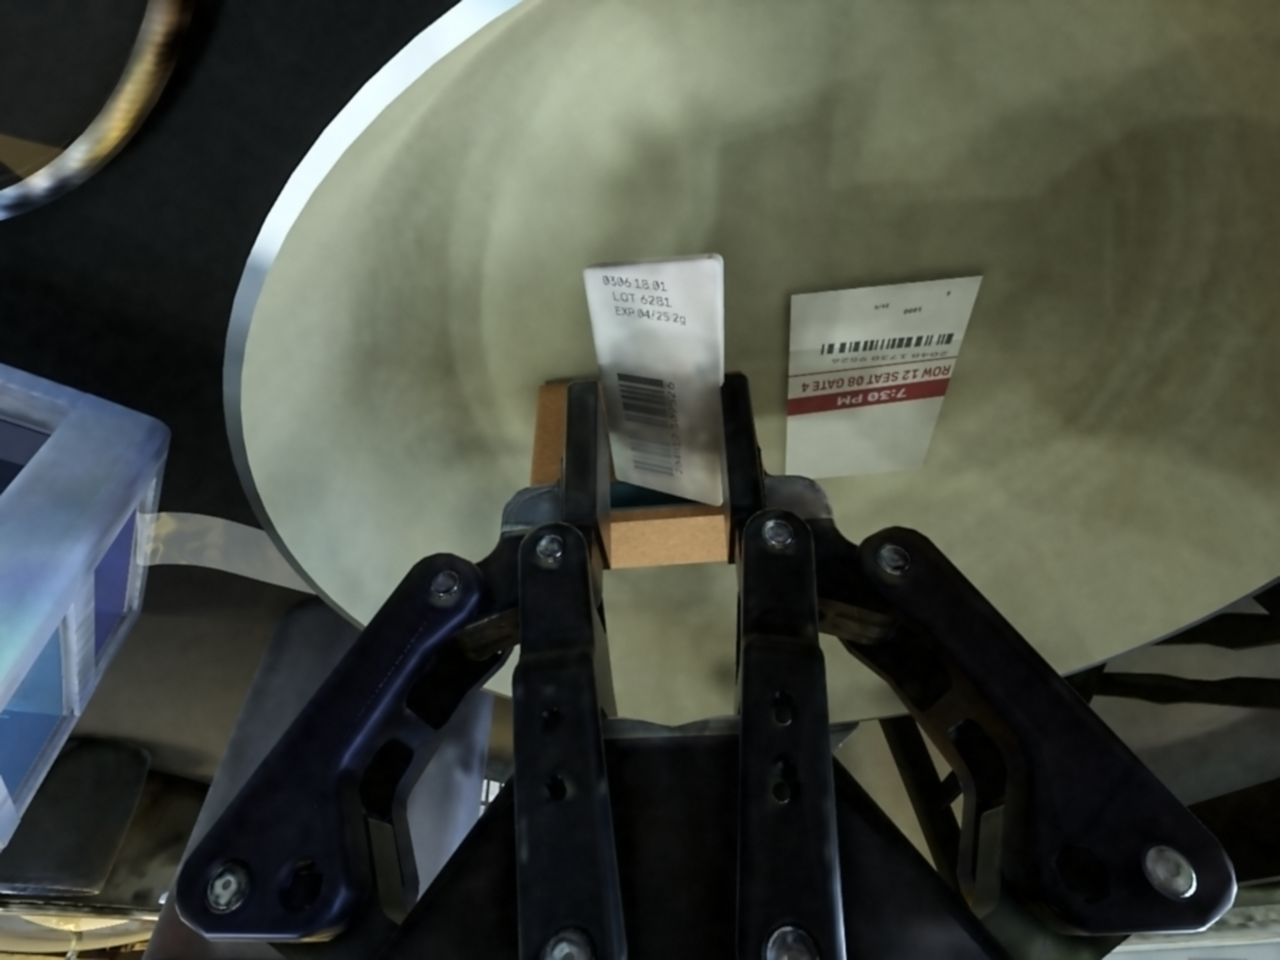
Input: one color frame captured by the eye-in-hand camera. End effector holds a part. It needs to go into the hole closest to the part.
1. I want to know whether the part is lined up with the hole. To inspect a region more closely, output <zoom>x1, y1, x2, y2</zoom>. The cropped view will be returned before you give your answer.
<zoom>410, 130, 850, 570</zoom>
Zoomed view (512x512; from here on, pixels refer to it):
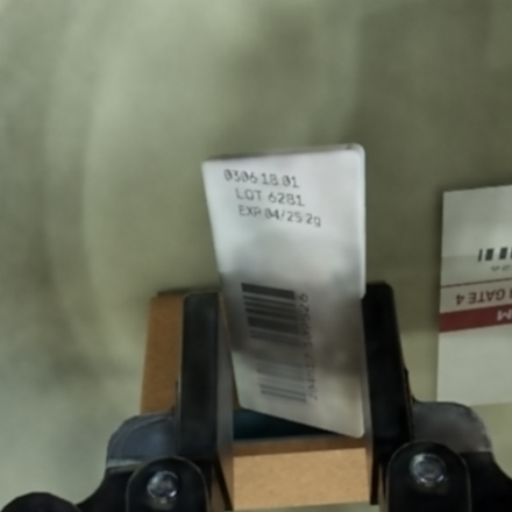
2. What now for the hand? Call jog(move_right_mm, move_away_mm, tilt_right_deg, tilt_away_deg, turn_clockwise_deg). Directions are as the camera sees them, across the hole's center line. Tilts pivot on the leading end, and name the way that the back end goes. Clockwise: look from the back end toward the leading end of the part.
jog(0.7, 0.1, 1, 0, -24)
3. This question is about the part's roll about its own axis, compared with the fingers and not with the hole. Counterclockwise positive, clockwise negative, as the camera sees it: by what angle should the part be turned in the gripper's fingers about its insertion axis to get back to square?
21°
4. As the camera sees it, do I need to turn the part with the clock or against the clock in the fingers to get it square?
against
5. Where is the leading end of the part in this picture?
[301, 419]
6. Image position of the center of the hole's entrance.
[304, 421]
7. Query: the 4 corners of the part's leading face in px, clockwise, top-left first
[244, 400], [365, 431], [361, 439], [239, 408]
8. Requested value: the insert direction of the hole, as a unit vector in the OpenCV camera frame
[0.06, 0.64, 0.77]
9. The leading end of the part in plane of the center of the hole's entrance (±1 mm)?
yes
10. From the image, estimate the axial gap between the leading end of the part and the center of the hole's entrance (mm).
0.8 mm
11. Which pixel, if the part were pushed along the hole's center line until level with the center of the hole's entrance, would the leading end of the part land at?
[301, 421]
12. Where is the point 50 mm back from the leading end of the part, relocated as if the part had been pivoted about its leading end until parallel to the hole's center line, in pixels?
[295, 247]
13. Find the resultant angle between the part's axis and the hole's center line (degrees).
1°
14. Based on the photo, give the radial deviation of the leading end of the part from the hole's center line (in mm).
0.7 mm
